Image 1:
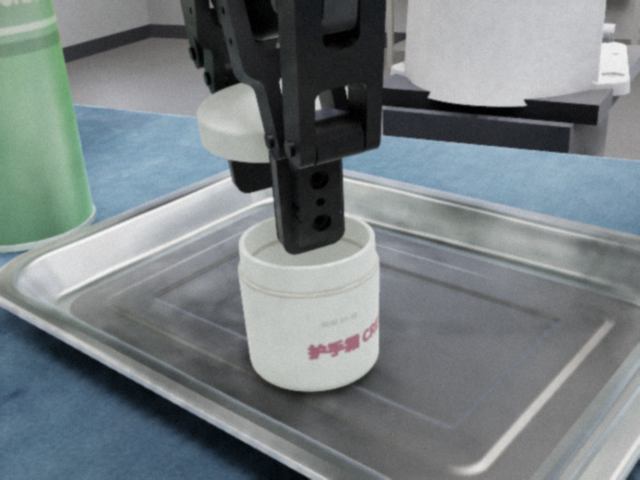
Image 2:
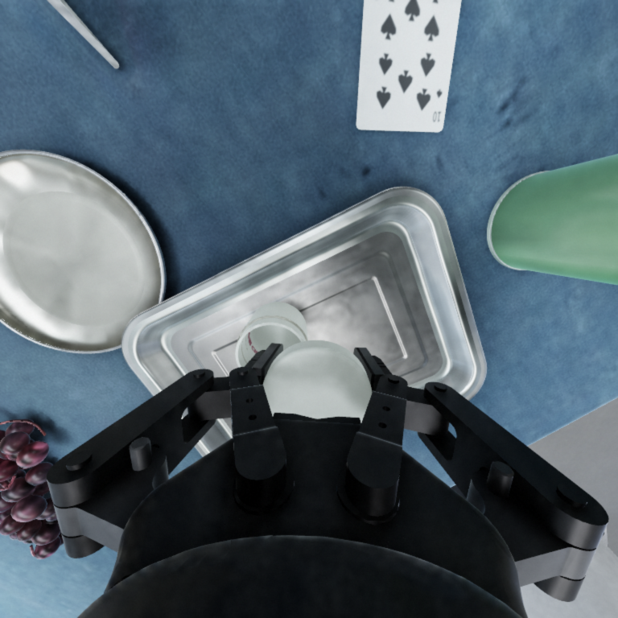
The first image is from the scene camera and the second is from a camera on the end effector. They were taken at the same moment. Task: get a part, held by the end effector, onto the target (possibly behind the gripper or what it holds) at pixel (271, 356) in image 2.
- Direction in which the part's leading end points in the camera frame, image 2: [0.05, -0.23, 0.97]
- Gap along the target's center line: 29.8 mm
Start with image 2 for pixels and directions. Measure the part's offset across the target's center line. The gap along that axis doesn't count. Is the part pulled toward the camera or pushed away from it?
pushed
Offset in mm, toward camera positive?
-0.6 mm
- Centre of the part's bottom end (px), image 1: (277, 129)
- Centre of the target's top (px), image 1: (306, 237)
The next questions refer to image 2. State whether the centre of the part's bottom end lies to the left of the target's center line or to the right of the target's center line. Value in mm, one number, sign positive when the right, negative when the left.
26.6
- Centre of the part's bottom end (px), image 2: (316, 388)
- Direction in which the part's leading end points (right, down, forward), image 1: [0.08, 0.85, 0.51]
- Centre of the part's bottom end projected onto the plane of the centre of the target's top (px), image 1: (284, 209)
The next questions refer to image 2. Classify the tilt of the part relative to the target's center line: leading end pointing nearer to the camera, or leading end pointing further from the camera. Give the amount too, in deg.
4 degrees further
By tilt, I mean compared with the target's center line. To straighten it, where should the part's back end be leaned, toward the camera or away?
It should be leaned away from the camera.
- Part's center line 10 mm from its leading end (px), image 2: (316, 399)
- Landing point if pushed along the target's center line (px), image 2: (313, 359)
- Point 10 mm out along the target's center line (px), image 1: (304, 209)
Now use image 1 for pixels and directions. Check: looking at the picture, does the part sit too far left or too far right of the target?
Too far left
